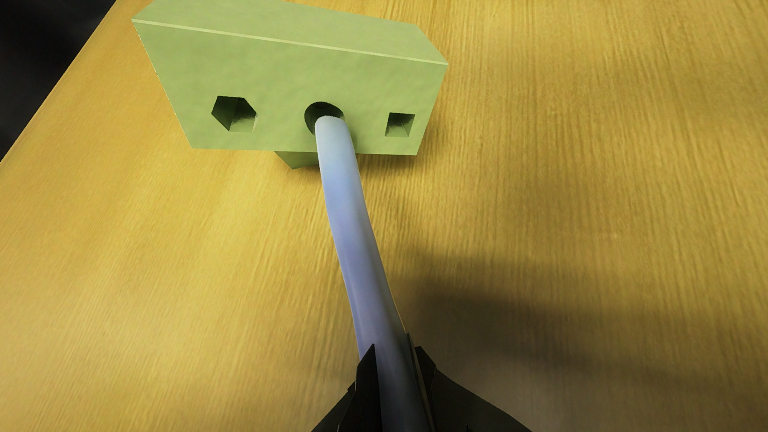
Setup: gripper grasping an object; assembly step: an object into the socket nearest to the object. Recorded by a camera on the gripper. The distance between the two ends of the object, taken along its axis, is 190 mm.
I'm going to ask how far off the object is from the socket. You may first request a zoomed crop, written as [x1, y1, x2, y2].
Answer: [230, 70, 400, 240]
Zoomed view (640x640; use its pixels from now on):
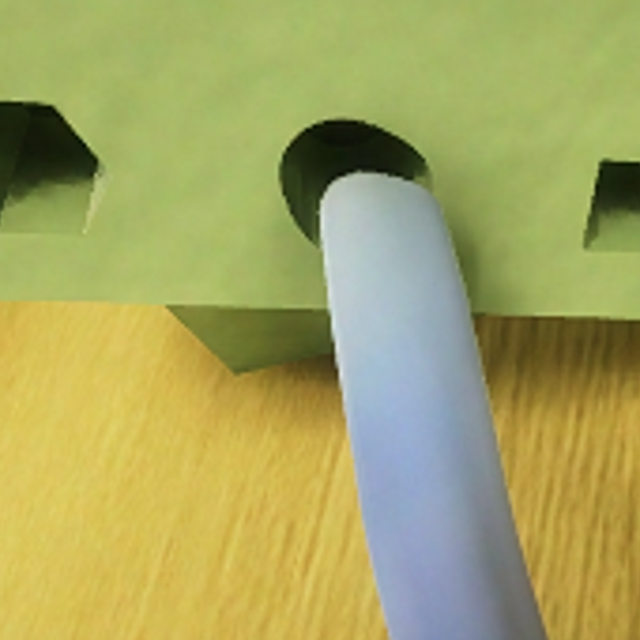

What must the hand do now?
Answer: Swing the object's back end 4.4° left and 6.1° closer to the camera, pivoting on its leading end. Shift the object 1.8 mm left and 1.6 mm closer to the camera. Then guide it straight in.

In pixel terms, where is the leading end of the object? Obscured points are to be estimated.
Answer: (374, 211)

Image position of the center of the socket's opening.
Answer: (356, 191)

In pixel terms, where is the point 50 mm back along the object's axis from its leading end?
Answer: (461, 576)

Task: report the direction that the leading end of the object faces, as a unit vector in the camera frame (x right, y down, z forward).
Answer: [-0.26, -0.83, 0.50]

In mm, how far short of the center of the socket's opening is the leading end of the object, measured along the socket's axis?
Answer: 1.5 mm

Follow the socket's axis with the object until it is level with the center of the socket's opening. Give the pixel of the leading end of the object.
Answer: (373, 203)

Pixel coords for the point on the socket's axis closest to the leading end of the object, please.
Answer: (356, 199)
